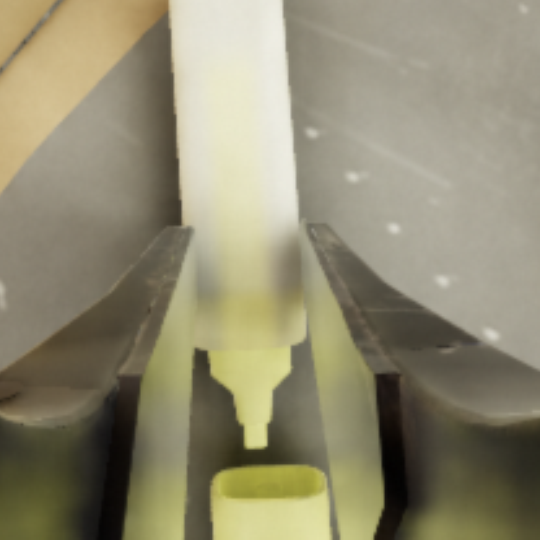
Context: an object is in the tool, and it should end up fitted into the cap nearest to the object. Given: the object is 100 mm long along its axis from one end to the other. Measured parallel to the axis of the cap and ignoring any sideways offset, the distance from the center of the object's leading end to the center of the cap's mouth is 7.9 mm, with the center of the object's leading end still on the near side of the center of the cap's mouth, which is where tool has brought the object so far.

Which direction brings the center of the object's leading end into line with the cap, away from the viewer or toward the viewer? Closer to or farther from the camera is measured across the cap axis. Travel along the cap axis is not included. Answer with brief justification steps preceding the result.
Leading end at (256, 446), cap at (268, 482)
Gap along the axis ≈ 7.9 mm
Pushed straight in, it lands at (258, 488)
Its miss has a component of 5.2 px toward the viewer
Scale that way ≈ 2.35 px/mm
Offset = 5.2 / 2.35 = 2.2 mm
Answer: away

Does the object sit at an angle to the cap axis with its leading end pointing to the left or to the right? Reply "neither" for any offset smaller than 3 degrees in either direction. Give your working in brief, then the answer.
Leading end at (256, 446)
50 mm back along its center line: (239, 201)
If it were straight, that would be at (241, 195)
The difference has a component of 1.8 px to the left
At about 4.75 px/mm, that's 1.8 / 4.75 = 0.4 mm
Its rear end leans asin(0.4 / 50) = 0° that way
Answer: neither

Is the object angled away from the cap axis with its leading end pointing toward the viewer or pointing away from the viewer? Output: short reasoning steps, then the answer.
If it were straight, the object would be seen about 69° from end-on
It's seen about 60° from end-on
Its rear end leans 69 - 60 = 9° toward the viewer, so its leading end points away from the viewer
Answer: away
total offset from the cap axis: 3.0 mm
